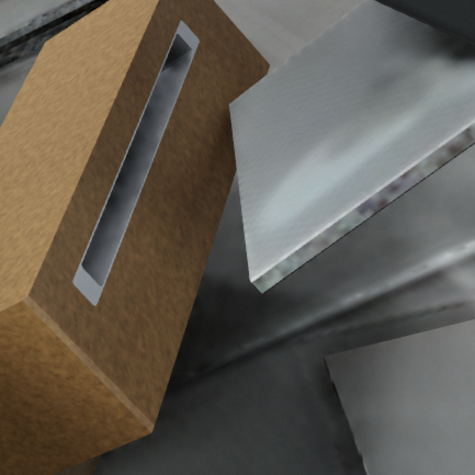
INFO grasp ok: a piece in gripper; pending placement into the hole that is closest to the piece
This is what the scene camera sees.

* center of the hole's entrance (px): (142, 148)
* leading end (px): (244, 188)
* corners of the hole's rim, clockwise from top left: (177, 32), (194, 51), (101, 287), (80, 265)
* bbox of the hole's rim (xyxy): [80, 32, 194, 287]
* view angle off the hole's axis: 58.3°
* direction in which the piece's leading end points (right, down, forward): [-0.71, 0.60, 0.37]
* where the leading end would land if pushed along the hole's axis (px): (194, 214)

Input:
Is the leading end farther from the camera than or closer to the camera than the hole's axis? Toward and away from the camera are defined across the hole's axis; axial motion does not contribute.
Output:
farther

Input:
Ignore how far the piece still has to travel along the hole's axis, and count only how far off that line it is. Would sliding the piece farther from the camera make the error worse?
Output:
Yes

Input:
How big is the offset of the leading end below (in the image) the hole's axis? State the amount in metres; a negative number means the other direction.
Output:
0.013

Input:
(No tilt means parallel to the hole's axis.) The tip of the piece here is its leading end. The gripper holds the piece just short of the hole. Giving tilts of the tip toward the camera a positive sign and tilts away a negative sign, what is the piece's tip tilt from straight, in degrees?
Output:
+15.3°

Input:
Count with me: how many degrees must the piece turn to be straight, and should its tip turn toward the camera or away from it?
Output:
15.3 degrees, away from the camera.

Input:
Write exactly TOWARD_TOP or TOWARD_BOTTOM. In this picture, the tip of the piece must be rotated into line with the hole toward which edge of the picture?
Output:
TOWARD_TOP

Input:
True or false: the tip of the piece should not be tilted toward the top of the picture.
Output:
False
